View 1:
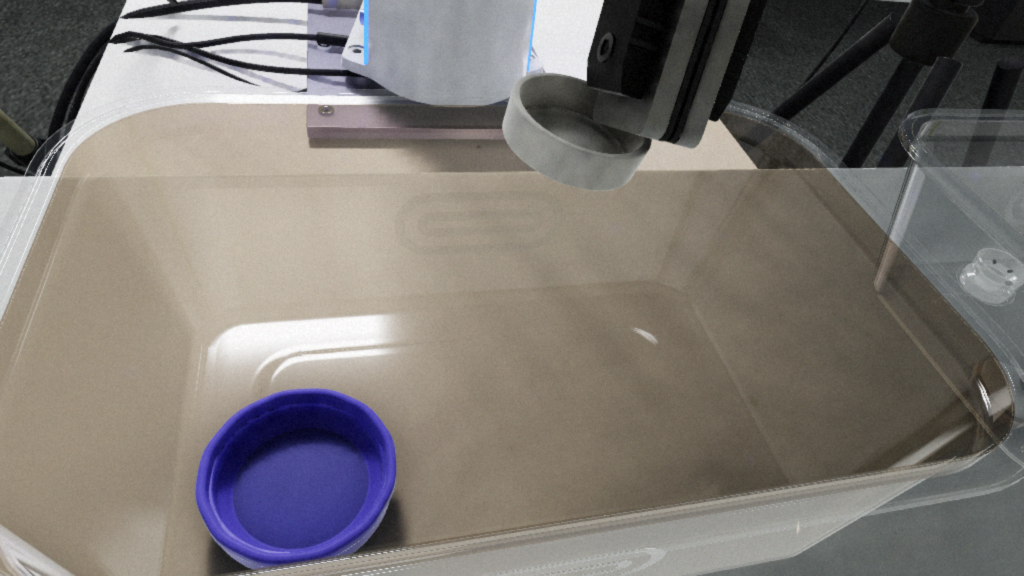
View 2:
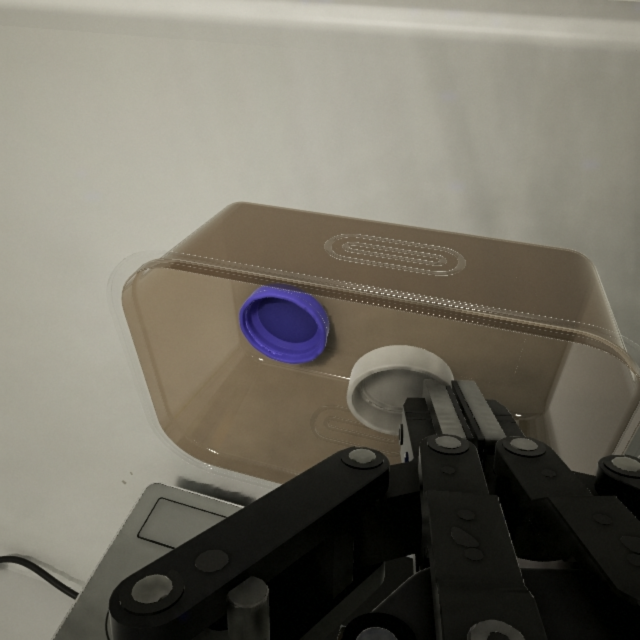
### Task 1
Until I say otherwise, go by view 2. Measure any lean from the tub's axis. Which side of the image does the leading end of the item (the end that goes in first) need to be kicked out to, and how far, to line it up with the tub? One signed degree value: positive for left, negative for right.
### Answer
-10°
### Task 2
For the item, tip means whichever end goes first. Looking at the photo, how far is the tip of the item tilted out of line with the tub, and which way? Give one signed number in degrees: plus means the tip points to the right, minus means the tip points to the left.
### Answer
-10°
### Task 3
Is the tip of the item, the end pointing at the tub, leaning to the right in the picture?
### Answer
No
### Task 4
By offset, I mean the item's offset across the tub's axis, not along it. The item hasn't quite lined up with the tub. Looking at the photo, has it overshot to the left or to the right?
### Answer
It has overshot to the right.
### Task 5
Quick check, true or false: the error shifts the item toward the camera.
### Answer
True
